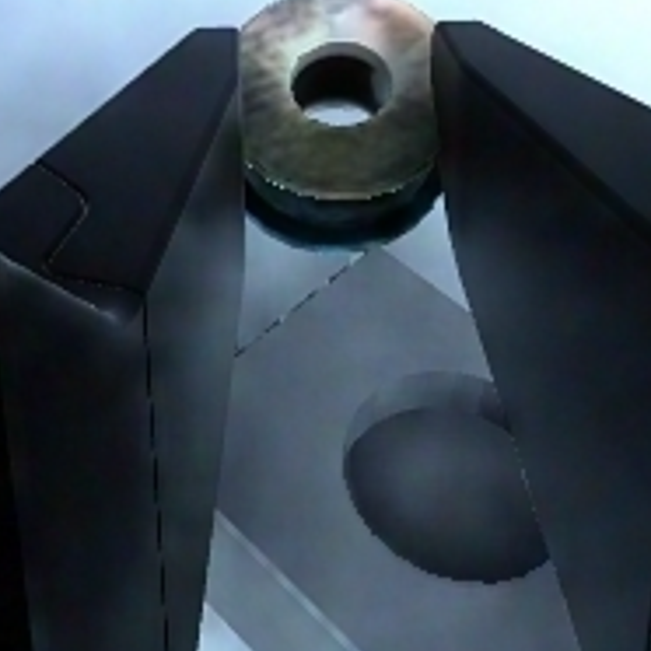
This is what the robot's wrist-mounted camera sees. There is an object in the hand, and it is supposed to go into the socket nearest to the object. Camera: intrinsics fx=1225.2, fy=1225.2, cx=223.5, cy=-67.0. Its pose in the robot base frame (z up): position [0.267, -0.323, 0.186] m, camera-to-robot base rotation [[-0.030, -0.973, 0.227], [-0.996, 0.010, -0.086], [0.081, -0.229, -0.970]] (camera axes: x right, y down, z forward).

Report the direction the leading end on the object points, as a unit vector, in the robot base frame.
[-0.45, -0.14, -0.88]

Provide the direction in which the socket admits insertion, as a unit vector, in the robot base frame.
[-0.69, 0.00, -0.73]

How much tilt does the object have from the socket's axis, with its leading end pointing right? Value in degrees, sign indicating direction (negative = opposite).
3

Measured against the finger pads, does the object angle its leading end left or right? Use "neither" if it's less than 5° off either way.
neither

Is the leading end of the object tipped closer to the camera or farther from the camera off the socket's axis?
farther

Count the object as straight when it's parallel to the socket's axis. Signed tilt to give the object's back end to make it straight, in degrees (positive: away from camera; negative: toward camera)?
+18°

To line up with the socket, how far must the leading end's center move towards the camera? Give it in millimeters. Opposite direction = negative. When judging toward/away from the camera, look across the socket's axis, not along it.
8.0

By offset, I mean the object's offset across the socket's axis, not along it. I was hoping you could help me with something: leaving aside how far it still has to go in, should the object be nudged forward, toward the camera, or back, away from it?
forward

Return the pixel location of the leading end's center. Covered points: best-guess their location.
(334, 148)

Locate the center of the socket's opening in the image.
(458, 468)

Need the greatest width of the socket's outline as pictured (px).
247 px

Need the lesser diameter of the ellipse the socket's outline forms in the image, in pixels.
200 px

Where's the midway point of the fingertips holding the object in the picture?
(324, 81)

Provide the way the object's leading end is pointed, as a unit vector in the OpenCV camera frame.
[0.09, 0.64, 0.77]

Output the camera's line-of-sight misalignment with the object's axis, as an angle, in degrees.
30°

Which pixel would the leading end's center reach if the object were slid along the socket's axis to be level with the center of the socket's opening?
(308, 366)
